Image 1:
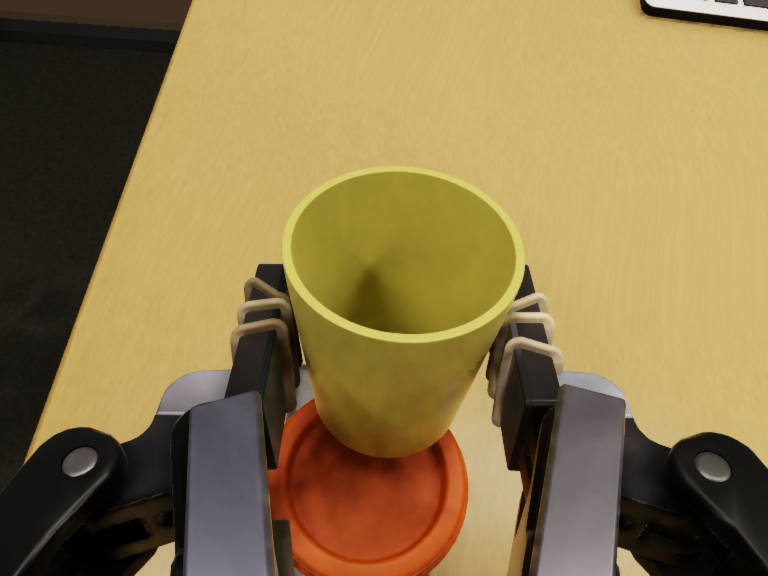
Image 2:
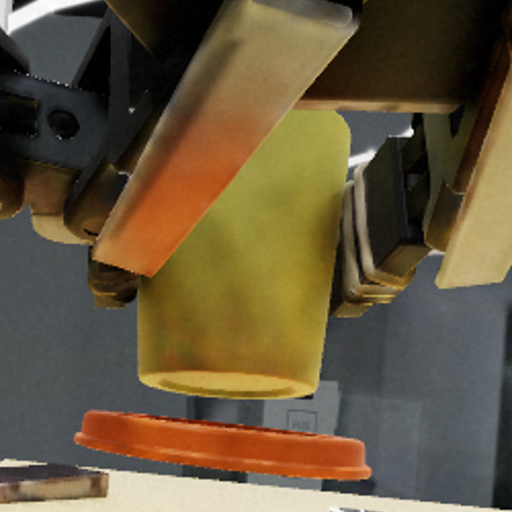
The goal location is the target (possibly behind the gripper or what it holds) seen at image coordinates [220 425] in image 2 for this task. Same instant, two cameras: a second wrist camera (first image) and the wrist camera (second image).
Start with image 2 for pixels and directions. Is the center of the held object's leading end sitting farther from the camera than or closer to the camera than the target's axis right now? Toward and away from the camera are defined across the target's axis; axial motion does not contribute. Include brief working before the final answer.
Image 2: lower end at [225, 386], target at [220, 425]
Image 1: lower end at [386, 391], target at [367, 475]
Let g be the gap along the axis, d the offset away from image 2's camera, and s the offset to the right in image 2
s ≈ 0.3 mm
In image 2 it looks 8.1 mm out along the axis: 1.0 g + 0.02 d = 8.1
In image 1 it looks 20.6 mm out along the axis: 0.27 g + 0.96 d - 0.1 s = 20.6
Solving: g = 7.7 mm, d = 19.3 mm
Answer: farther
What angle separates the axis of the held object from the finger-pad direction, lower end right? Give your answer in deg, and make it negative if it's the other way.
-3
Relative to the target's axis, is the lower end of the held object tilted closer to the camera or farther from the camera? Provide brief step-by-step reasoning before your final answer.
If it were straight, the held object would be seen about 92° from end-on
It's seen about 99° from end-on
Its upper end leans 99 - 92 = 7° farther from the camera, so its lower end points closer to the camera
Answer: closer
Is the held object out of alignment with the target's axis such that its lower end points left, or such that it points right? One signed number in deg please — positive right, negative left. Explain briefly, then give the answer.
Lower end at [225, 386]
30 mm back along its center line: [234, 248]
If it were straight, that would be at [238, 243]
The difference has a component of 3.8 px left
At about 4.85 px/mm, that's 3.8 / 4.85 = 0.8 mm
Its upper end leans asin(0.8 / 30) = 2° that way, so its lower end points right
Answer: 2
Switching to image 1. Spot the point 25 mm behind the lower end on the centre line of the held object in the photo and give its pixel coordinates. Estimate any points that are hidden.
[393, 333]
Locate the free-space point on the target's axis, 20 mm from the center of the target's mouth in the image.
[370, 449]
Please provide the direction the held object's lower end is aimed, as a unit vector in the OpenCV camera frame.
[-0.06, 0.64, 0.76]
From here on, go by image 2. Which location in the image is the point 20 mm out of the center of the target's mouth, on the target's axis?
[229, 316]
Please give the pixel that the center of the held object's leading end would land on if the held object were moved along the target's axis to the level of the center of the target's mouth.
[222, 423]
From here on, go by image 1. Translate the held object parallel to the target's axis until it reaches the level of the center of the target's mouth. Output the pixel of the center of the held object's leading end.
[384, 403]
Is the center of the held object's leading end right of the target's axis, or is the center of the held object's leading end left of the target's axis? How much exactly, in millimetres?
1.9 mm right
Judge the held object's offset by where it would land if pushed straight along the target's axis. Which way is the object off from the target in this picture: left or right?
right
